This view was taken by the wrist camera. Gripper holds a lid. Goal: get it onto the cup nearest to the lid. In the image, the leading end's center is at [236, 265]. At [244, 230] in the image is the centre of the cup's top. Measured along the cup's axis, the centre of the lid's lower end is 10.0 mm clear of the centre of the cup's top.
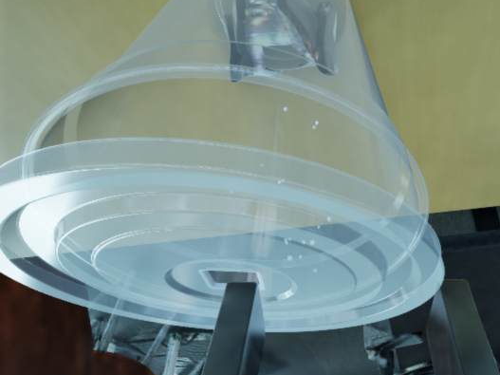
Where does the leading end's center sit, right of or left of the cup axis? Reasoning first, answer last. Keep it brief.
Leading end at [236, 265], cup at [244, 230]
Gap along the axis ≈ 10.0 mm
Pushed straight on, it lands at [241, 231]
Its miss has a component of 2.5 px left
Scale that way ≈ 4.04 px/mm
Offset = 2.5 / 4.04 = 0.6 mm
=> left
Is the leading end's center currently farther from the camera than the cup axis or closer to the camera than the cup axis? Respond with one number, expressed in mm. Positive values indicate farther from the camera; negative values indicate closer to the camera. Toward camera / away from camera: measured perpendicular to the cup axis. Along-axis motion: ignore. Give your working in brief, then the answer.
Leading end at [236, 265], cup at [244, 230]
Gap along the axis ≈ 10.0 mm
Pushed straight on, it lands at [241, 231]
Its miss has a component of 0.8 px farther from the camera
Scale that way ≈ 2.2 px/mm
Offset = 0.8 / 2.2 = 0.4 mm
=> 0.4
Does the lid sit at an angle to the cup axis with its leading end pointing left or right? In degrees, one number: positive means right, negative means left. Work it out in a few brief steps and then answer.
Leading end at [236, 265]
10 mm back along its center line: [229, 306]
If it were straight, that would be at [230, 303]
The difference has a component of 0.3 px left
At about 4.54 px/mm, that's 0.3 / 4.54 = 0.1 mm
Its back end leans asin(0.1 / 10) = 1° that way, so its leading end points right
=> 1
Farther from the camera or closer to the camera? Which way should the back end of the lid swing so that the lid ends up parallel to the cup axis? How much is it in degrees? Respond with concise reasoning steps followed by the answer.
Leading end at [236, 265]
10 mm back along its center line: [229, 306]
If it were straight, that would be at [230, 303]
The difference has a component of 3.1 px farther from the camera
At about 1.88 px/mm, that's 3.1 / 1.88 = 1.6 mm
Its back end leans asin(1.6 / 10) = 9° that way, so its leading end points closer to the camera
=> closer, 9°
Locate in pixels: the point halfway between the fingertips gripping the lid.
[346, 296]
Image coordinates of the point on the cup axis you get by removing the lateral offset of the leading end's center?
[239, 264]
